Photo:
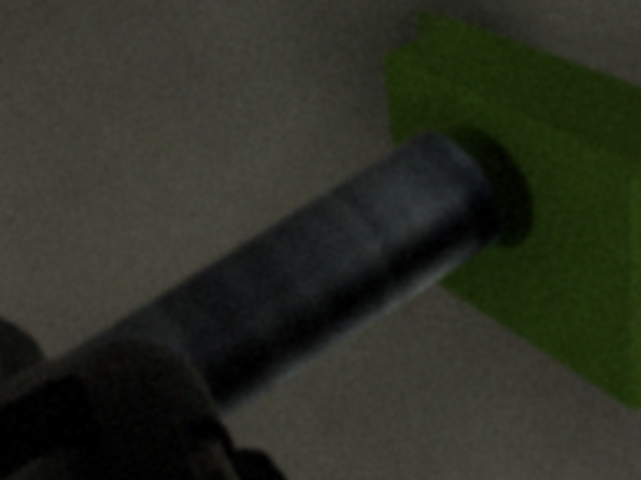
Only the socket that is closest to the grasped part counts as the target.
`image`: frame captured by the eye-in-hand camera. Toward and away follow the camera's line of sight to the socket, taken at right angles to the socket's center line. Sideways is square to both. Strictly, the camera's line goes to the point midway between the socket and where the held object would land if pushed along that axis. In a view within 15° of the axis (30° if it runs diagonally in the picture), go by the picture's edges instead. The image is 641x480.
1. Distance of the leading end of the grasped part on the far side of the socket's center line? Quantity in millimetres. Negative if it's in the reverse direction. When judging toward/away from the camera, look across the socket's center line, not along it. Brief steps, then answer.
Leading end at (467,180), socket at (483,186)
Gap along the axis ≈ 3.5 mm
Pushed straight in, it lands at (484,170)
Its miss has a component of 8.8 px closer to the camera
Scale that way ≈ 3.88 px/mm
Offset = 8.8 / 3.88 = 2.3 mm
Final answer: -2.3
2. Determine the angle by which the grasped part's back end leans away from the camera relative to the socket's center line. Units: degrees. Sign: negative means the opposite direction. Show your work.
Leading end at (467,180)
30 mm back along its center line: (297,288)
If it were straight, that would be at (303,272)
The difference has a component of 16.1 px farther from the camera
At about 3.01 px/mm, that's 16.1 / 3.01 = 5.3 mm
Its back end leans asin(5.3 / 30) = 10° that way, so its leading end points closer to the camera
Final answer: 10
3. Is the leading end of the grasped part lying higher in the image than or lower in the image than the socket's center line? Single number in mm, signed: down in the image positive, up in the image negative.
-1.9
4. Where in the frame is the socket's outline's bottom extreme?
(518,245)
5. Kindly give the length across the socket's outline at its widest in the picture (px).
134
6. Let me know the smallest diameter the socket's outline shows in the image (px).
75
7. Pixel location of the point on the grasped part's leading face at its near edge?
(489,167)
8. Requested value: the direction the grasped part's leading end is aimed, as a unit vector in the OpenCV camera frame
[0.83, -0.46, 0.32]
